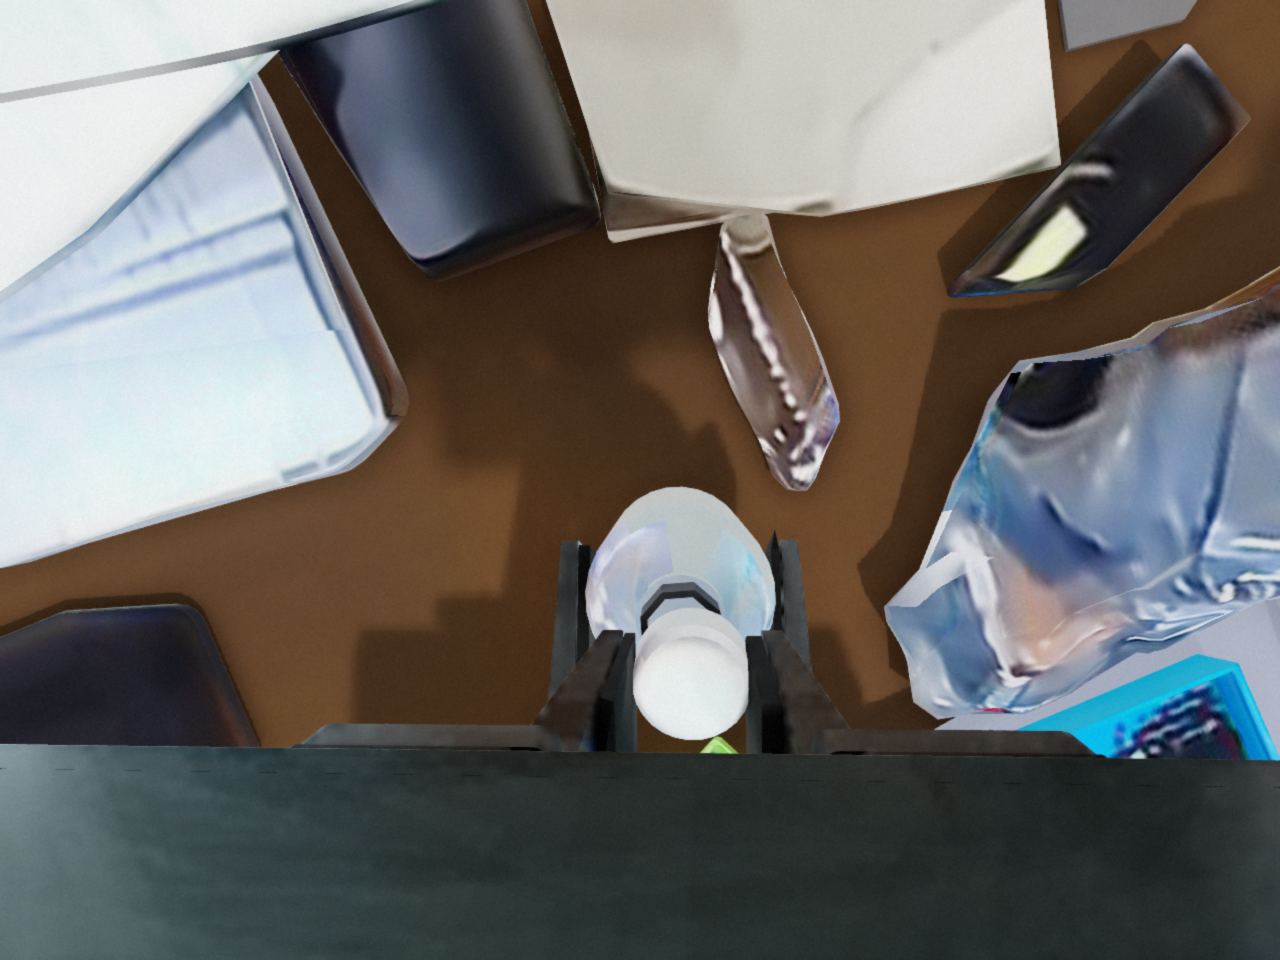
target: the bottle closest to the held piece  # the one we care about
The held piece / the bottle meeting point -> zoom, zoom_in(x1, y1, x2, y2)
zoom_in(620, 560, 850, 790)
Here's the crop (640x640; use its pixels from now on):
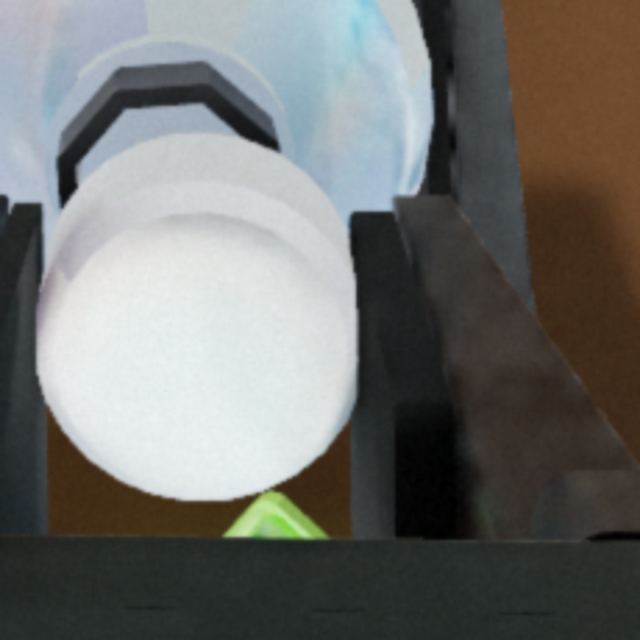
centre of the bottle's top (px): (170, 196)
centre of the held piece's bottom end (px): (199, 283)
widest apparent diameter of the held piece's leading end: 311 px
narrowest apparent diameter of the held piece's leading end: 296 px
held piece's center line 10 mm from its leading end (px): (199, 337)
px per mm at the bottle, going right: 14.0
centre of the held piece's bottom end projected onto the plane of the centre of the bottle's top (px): (199, 273)
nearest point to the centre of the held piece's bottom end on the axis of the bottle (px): (171, 205)
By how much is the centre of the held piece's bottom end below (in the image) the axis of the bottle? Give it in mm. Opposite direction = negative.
6
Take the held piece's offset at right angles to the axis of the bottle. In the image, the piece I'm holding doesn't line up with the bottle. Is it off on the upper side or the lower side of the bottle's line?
lower
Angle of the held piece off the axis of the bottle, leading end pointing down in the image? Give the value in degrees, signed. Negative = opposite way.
-5
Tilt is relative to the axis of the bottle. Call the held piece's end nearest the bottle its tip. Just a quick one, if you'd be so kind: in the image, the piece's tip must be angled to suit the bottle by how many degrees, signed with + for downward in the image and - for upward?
+5°
